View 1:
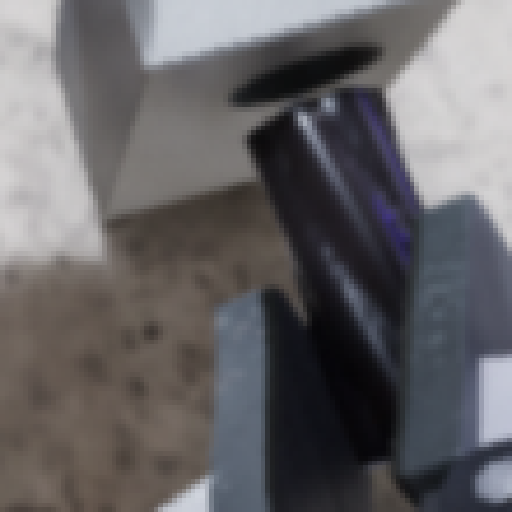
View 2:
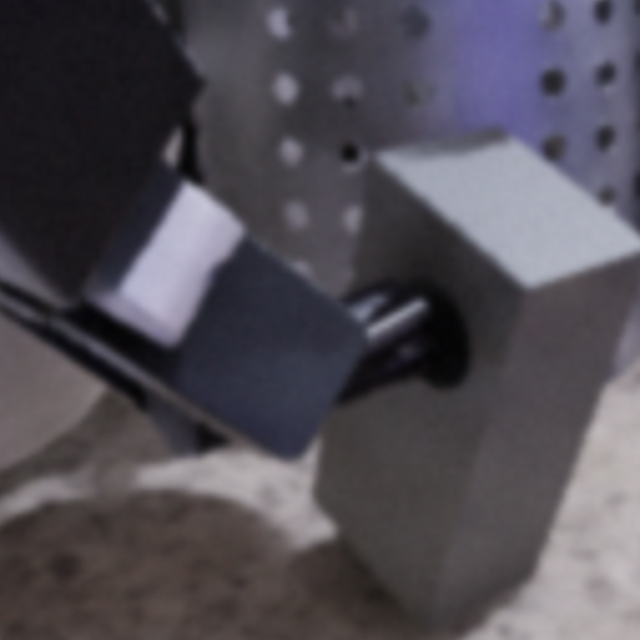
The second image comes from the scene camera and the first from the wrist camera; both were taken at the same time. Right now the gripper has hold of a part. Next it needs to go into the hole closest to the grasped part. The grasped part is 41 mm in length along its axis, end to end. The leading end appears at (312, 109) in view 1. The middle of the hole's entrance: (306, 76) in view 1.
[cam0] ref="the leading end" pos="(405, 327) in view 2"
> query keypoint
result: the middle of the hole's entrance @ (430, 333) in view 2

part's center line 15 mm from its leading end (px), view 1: (355, 232)
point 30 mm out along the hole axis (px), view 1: (392, 321)
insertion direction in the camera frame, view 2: [0.84, -0.32, 0.44]
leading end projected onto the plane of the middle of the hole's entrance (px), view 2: (428, 319)
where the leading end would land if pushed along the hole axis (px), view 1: (300, 74)

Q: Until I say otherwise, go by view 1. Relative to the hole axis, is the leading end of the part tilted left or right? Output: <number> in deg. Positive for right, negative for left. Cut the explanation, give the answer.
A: +0.1

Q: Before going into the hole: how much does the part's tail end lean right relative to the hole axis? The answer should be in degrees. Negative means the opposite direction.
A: -0.1

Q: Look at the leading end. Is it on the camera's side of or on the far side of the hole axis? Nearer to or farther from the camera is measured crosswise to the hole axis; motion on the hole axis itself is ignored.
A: camera's side

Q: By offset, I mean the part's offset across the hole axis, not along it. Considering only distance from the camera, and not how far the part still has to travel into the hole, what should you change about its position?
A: Move it farther from the camera
